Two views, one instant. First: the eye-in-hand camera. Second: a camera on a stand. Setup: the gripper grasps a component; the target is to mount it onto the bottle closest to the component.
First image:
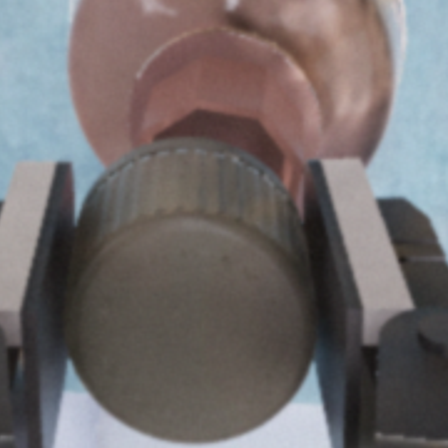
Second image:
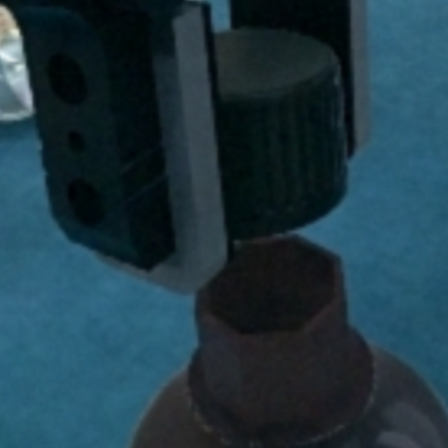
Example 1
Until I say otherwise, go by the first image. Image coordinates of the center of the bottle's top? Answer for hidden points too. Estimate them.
(215, 179)
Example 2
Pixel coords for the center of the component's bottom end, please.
(190, 248)
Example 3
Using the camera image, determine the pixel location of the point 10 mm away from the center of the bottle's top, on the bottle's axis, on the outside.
(211, 214)
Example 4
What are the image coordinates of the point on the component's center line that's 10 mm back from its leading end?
(190, 290)
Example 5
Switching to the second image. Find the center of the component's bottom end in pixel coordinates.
(245, 183)
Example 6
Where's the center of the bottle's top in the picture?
(269, 283)
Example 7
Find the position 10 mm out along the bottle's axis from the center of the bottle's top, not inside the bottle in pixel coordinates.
(263, 230)
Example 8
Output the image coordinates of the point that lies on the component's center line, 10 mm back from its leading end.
(239, 122)
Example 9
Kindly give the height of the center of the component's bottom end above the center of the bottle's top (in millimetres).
19.7
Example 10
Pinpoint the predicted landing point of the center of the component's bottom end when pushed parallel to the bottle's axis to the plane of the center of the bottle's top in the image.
(258, 290)
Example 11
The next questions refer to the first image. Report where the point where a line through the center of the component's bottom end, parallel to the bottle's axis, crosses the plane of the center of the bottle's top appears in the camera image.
(199, 175)
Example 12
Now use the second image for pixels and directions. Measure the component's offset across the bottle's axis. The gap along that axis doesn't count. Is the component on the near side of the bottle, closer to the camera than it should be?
Yes
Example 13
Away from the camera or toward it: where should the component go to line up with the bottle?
Away from it
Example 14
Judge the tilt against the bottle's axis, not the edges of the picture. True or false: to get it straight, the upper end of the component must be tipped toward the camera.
True
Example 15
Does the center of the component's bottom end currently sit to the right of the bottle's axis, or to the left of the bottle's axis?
Left
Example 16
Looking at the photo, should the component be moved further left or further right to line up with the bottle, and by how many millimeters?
Further right, 1.8 mm
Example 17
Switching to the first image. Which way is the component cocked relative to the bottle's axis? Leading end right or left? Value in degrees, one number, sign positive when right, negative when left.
-4.0
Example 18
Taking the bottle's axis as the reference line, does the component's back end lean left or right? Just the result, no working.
Right
